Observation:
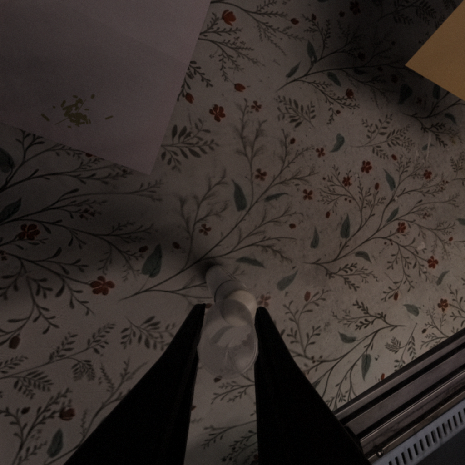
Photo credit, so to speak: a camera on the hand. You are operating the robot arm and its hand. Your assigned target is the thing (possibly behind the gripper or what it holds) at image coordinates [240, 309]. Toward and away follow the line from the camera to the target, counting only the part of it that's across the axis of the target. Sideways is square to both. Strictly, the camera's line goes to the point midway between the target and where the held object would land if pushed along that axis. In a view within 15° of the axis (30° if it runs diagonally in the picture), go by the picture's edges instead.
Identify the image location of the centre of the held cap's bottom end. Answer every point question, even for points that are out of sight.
[228, 323]

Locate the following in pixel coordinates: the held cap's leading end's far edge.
[240, 345]

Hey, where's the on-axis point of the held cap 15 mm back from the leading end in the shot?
[228, 336]

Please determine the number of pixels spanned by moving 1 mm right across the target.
1.7

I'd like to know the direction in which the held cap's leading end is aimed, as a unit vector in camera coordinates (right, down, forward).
[-0.01, 0.05, 1.00]

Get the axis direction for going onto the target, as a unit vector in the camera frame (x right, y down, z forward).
[-0.23, 0.00, 0.97]

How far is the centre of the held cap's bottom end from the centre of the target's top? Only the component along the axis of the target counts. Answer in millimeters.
12.5 mm

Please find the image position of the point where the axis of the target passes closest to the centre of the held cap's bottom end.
[246, 318]

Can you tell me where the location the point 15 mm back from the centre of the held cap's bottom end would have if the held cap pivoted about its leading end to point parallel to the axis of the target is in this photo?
[235, 337]

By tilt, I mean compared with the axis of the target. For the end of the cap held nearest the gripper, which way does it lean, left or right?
left

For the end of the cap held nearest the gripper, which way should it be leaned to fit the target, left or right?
right

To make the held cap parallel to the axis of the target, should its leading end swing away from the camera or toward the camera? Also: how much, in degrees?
9° toward
